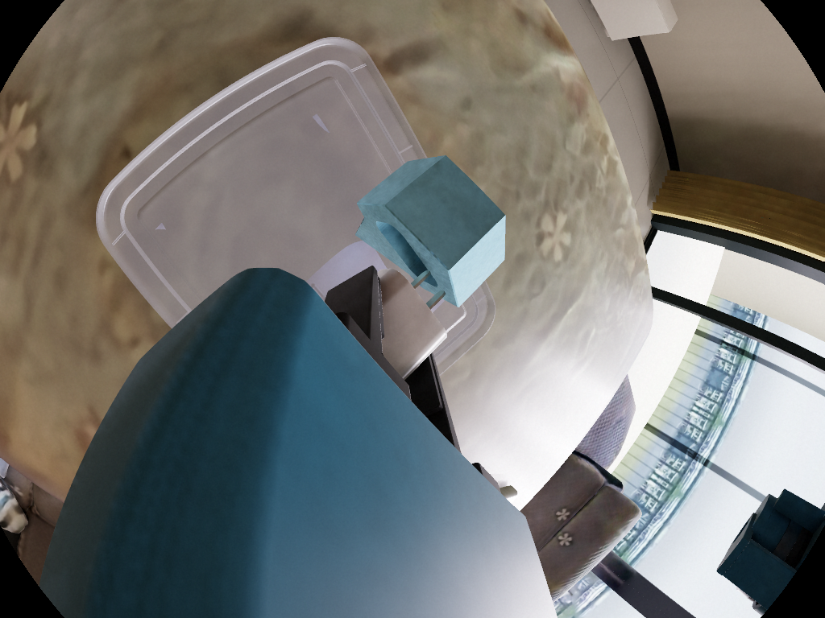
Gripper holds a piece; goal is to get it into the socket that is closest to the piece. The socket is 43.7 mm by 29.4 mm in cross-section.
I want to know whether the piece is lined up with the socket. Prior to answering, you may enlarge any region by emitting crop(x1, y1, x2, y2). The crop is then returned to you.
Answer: crop(370, 180, 600, 410)
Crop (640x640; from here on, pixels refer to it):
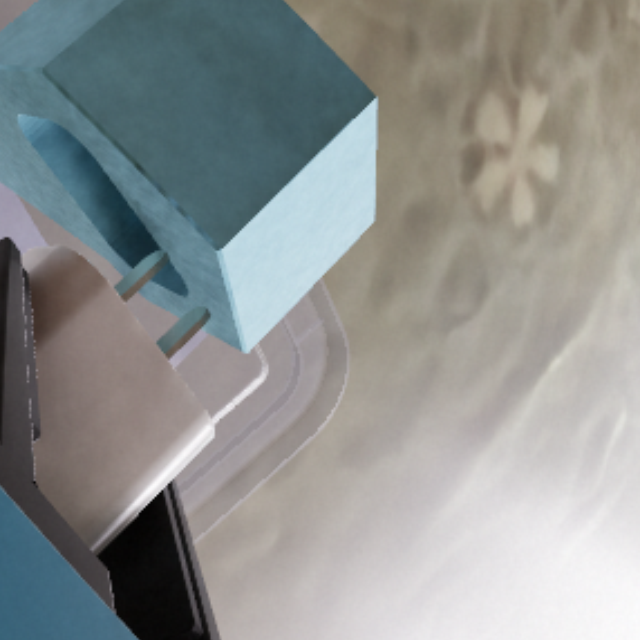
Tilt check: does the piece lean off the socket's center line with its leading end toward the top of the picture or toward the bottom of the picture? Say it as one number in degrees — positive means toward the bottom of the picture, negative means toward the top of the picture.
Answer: +1
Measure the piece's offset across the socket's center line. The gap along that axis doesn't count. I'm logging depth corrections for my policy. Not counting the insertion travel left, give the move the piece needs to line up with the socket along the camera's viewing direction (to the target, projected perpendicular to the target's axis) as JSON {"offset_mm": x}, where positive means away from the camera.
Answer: {"offset_mm": 11.5}
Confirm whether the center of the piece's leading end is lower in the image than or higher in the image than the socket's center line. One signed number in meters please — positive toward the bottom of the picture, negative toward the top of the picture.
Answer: +0.0199
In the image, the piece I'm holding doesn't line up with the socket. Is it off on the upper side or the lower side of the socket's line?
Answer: lower
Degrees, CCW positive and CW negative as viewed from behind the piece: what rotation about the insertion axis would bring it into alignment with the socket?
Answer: -12°
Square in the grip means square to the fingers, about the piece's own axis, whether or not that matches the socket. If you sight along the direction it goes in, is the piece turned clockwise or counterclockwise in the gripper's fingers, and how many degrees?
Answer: Counterclockwise, 12 degrees
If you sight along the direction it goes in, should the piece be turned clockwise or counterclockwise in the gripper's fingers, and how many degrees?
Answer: Clockwise, 12 degrees
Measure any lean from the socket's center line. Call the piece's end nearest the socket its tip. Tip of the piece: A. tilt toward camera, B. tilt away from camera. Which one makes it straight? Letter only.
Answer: A
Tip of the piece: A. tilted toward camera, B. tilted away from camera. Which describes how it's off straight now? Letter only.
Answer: B
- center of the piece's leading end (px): (185, 280)
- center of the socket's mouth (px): (102, 206)
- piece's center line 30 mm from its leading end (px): (61, 399)
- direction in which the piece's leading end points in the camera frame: [0.70, -0.67, 0.26]
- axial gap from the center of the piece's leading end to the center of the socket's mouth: 0.0013 m
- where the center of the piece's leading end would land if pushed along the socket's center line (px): (190, 275)
